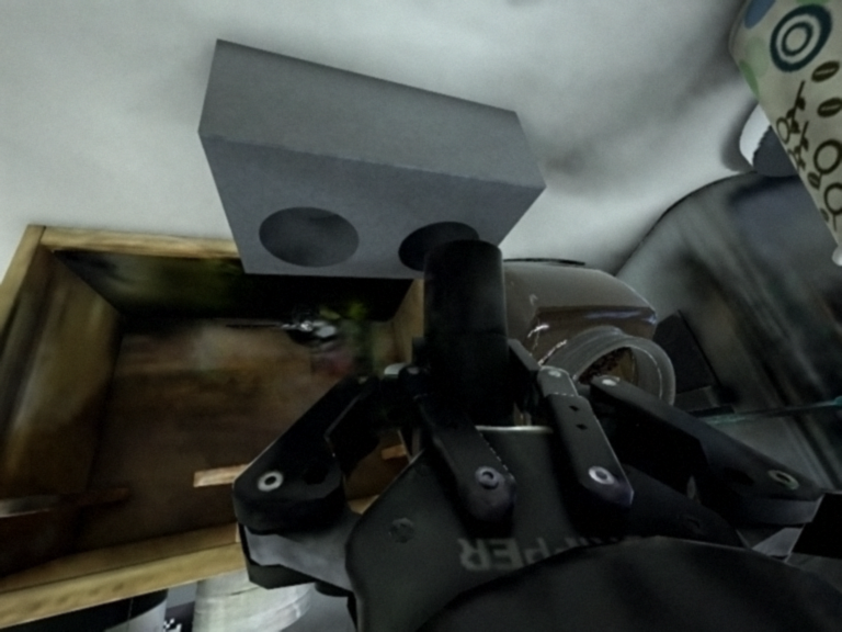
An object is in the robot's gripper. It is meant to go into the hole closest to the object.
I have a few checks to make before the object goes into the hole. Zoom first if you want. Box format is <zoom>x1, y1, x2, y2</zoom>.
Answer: <zoom>330, 150, 670, 490</zoom>
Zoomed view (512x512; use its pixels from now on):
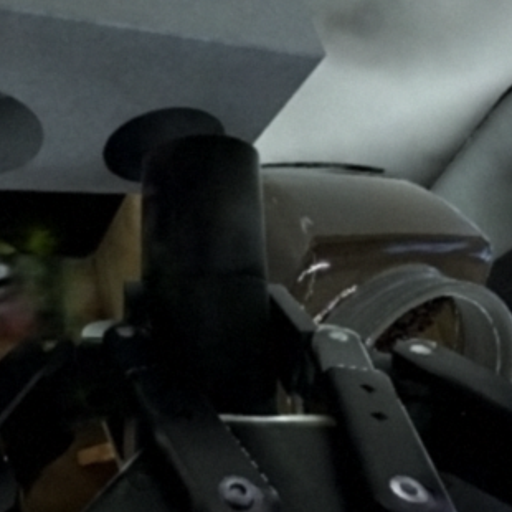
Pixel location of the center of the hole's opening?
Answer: (164, 149)
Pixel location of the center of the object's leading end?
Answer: (199, 161)
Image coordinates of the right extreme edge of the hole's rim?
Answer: (225, 134)
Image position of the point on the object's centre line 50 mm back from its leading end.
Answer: (203, 296)
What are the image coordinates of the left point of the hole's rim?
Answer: (105, 164)
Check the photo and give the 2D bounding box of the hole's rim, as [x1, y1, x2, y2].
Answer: [103, 107, 225, 183]
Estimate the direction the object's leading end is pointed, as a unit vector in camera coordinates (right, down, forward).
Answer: [0.01, -0.97, 0.26]
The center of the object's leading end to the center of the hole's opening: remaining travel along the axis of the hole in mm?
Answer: 8.0 mm
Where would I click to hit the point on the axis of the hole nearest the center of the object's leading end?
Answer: (167, 167)
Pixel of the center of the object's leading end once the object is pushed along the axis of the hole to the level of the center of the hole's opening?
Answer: (195, 144)
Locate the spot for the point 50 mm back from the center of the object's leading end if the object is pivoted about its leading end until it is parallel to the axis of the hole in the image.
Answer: (230, 289)
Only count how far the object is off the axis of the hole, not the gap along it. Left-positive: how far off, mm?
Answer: -11.8 mm
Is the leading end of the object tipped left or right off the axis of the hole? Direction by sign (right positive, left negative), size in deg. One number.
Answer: 10
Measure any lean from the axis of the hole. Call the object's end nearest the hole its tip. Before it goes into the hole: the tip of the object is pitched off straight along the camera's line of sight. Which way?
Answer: Toward the lens
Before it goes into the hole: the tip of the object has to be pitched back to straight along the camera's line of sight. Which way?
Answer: Away from the lens
